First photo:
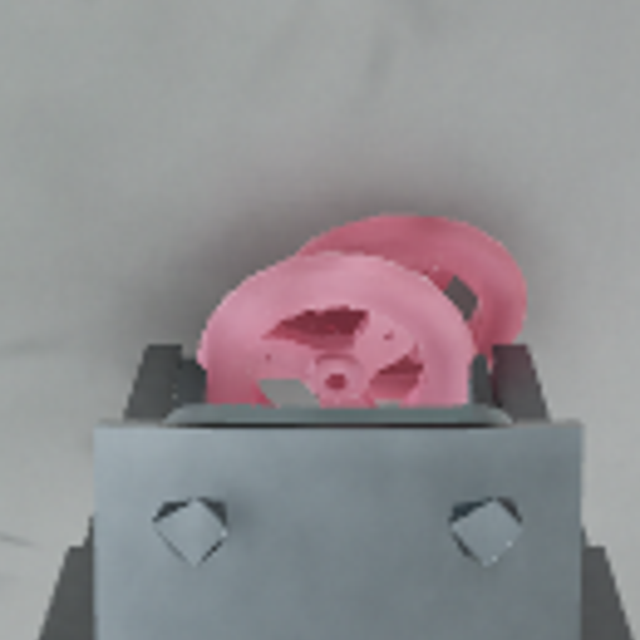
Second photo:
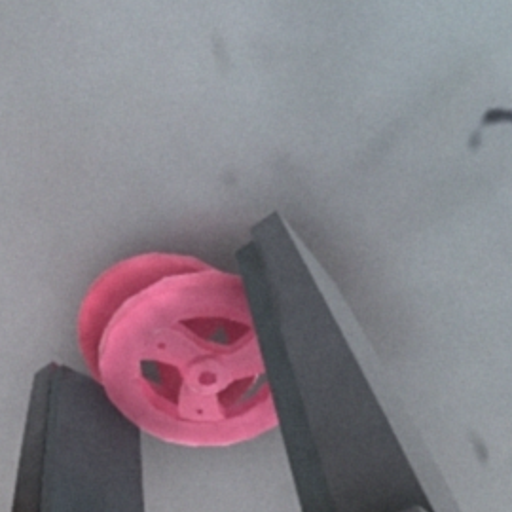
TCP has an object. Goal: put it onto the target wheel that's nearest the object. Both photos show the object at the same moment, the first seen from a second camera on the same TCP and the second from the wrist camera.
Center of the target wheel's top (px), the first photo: (398, 328)
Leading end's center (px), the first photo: (336, 353)
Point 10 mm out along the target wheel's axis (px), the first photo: (406, 395)
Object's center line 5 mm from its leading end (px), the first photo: (336, 382)
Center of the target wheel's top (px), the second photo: (165, 351)
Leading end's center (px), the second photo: (206, 356)
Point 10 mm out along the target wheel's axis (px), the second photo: (151, 388)
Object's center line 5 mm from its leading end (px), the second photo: (207, 378)
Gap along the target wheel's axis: 0.0050 m
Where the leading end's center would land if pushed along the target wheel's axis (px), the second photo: (211, 338)
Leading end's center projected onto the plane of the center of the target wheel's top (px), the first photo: (333, 320)

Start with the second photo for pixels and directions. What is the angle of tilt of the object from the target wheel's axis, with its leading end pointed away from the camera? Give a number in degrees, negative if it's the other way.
-3

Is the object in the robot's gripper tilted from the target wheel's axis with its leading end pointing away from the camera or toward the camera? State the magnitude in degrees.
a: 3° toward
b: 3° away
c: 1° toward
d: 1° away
a

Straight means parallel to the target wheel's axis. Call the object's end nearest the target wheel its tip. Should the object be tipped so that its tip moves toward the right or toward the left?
Its tip should move toward the right.

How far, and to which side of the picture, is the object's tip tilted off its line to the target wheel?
11° to the left

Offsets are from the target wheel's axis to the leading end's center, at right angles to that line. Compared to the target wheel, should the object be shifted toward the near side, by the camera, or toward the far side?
Toward the far side, 4.8 mm.

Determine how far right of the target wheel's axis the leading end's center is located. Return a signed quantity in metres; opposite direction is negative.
0.0060

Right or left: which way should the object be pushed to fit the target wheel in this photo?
It should be pushed to the left.
